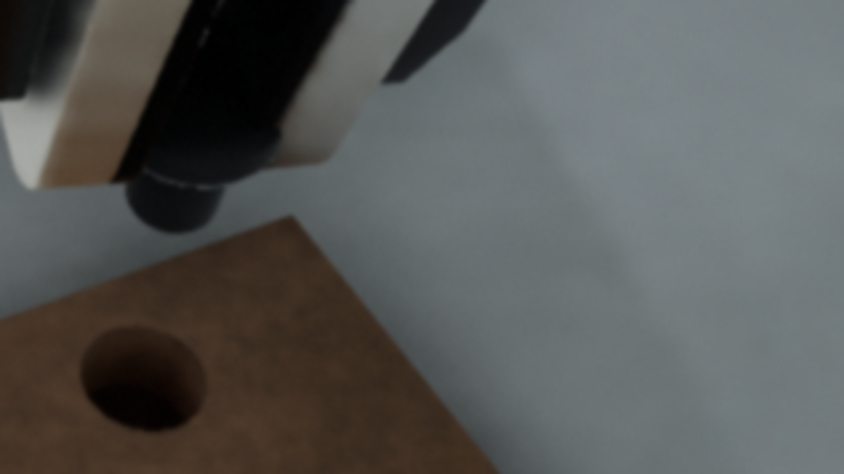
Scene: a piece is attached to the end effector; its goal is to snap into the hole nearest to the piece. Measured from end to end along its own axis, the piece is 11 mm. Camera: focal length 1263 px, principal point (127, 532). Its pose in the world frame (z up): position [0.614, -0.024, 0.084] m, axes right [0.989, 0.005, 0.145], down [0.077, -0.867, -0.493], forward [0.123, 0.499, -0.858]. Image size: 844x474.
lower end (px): (170, 200)

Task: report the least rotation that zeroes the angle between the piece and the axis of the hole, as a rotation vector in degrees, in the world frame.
[-7, 1, 0]

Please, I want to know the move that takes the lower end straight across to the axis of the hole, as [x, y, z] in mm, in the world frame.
[0.2, -4.9, 0.0]
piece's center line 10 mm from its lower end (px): (199, 88)

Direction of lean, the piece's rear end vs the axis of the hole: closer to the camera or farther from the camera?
closer

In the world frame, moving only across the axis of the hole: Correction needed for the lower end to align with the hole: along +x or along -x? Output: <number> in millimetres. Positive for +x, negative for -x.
0.2

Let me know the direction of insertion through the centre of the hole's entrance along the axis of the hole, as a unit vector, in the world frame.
[0.00, 0.00, -1.00]
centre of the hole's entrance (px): (144, 376)
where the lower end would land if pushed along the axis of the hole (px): (141, 321)
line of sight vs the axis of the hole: 38°
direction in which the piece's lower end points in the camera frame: [-0.13, 0.38, 0.92]

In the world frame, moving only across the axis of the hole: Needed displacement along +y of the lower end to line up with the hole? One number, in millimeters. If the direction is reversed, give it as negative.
-4.9

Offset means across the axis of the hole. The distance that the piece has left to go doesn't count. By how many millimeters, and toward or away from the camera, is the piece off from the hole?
4.7 mm away from the camera.

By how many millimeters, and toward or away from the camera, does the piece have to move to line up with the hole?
4.7 mm toward the camera.
